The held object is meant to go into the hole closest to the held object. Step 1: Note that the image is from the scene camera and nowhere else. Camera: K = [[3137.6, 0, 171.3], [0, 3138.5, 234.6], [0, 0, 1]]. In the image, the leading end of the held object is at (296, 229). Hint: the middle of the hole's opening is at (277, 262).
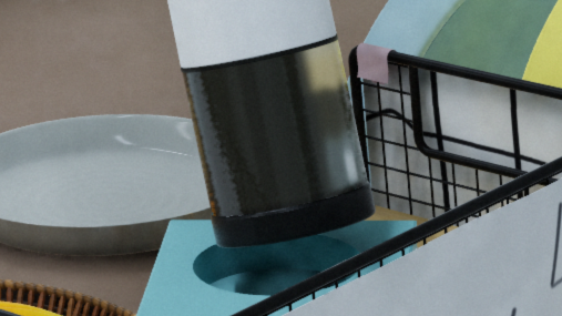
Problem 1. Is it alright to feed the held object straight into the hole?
No. Swing the held object's upper end 10 deg right and 14 deg closer to the camera, pivoting on its lower end. Shift the held object 7.5 mm left and 4.8 mm closer to the camera. Then guide it straight in.
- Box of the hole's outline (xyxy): [193, 231, 362, 295]
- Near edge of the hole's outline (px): (278, 295)
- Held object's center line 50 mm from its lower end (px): (269, 99)
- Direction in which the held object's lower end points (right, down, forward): [0.21, 0.97, 0.11]
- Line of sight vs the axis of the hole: 68 deg
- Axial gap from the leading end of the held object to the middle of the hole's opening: 11.4 mm
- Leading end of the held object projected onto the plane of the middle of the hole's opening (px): (297, 257)
